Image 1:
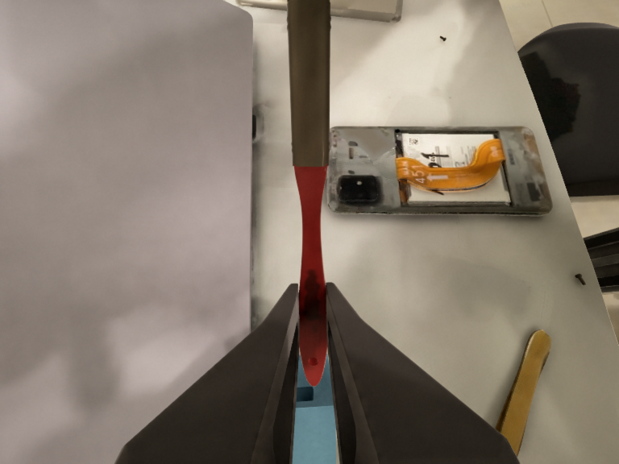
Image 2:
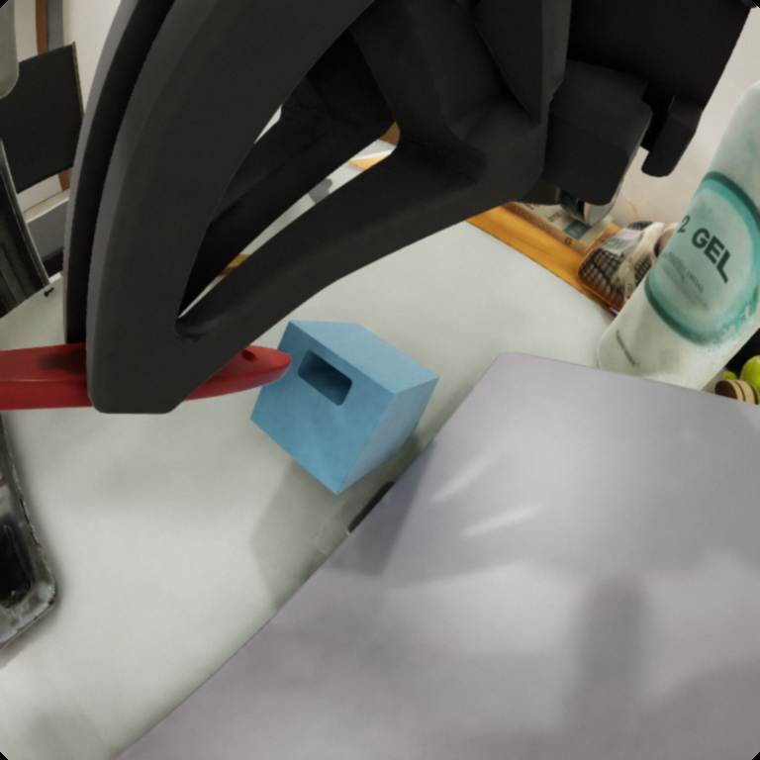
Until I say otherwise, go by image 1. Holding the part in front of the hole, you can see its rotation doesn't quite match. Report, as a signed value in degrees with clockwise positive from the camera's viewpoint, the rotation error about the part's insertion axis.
+7 degrees

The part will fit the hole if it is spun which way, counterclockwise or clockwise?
counterclockwise

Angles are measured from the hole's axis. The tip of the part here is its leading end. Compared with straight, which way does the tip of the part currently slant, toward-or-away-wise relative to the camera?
Away from the camera

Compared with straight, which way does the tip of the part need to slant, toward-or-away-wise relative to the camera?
Toward the camera

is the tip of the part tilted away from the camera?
yes

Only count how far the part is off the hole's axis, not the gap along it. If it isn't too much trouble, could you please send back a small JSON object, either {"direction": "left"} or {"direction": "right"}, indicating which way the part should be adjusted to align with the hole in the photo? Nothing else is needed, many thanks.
{"direction": "left"}

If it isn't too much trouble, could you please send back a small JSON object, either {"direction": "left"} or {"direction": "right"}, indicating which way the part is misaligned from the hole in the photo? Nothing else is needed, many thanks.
{"direction": "right"}
